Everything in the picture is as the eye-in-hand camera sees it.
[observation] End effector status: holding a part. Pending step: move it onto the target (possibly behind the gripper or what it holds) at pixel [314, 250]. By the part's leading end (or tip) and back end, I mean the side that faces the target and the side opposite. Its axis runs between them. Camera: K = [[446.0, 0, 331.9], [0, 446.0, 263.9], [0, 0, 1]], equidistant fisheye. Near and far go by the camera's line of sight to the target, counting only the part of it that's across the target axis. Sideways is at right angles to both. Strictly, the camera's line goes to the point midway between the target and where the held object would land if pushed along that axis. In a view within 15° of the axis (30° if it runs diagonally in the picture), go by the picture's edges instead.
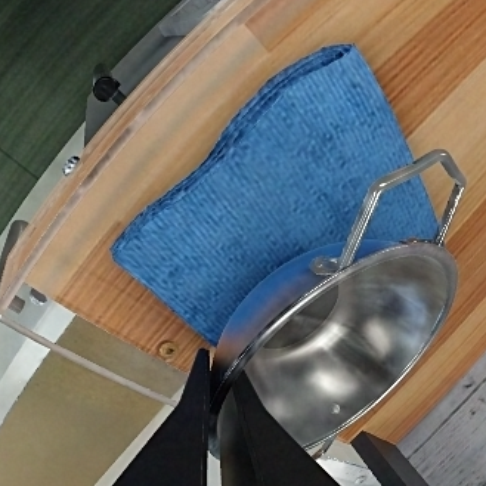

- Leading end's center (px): [296, 311]
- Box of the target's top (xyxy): [98, 39, 455, 401]
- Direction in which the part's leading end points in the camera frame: [-0.57, -0.60, 0.56]
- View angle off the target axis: 39°
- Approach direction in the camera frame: [-0.49, -0.46, 0.75]
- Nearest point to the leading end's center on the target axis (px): [333, 267]
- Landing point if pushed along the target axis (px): [280, 291]

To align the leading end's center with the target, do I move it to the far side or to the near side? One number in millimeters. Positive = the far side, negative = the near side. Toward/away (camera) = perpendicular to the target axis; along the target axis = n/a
-4

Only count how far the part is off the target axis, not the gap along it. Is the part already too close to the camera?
No

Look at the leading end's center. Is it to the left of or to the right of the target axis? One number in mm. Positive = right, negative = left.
-19

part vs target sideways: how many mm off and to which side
19 mm, left

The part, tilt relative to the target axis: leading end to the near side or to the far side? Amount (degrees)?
Near side, 14°

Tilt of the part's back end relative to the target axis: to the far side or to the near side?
Far side
